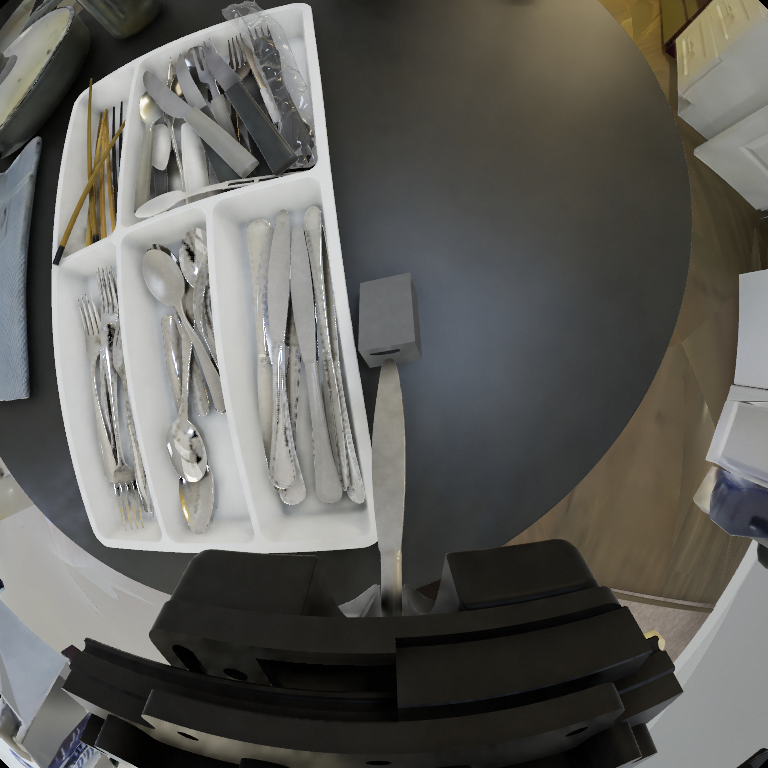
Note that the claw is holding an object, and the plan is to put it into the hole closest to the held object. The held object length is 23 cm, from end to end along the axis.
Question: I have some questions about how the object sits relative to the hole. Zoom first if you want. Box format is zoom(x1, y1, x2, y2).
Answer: zoom(330, 340, 460, 470)
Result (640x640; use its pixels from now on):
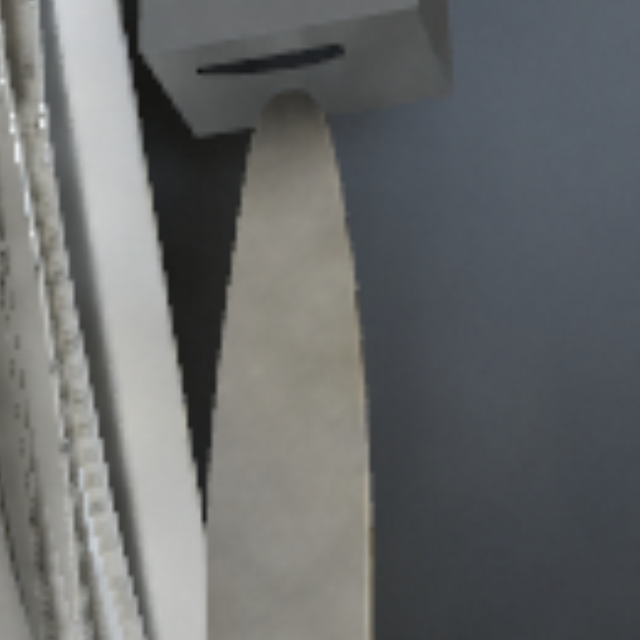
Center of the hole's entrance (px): (272, 63)
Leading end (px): (288, 91)
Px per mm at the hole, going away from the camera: 4.4
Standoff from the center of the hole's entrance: 0.23 cm
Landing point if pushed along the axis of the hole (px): (288, 74)
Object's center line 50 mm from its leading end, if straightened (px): (299, 480)

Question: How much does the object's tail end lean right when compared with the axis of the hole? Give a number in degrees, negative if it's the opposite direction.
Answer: 0

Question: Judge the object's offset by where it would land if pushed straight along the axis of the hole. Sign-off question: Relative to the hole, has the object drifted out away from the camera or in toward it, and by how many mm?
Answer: Out away from the camera, 2.7 mm

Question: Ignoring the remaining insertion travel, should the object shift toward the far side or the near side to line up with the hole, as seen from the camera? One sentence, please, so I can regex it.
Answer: It should shift toward the near side.

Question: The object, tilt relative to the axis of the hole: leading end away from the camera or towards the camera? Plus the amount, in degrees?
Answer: Away, 8°
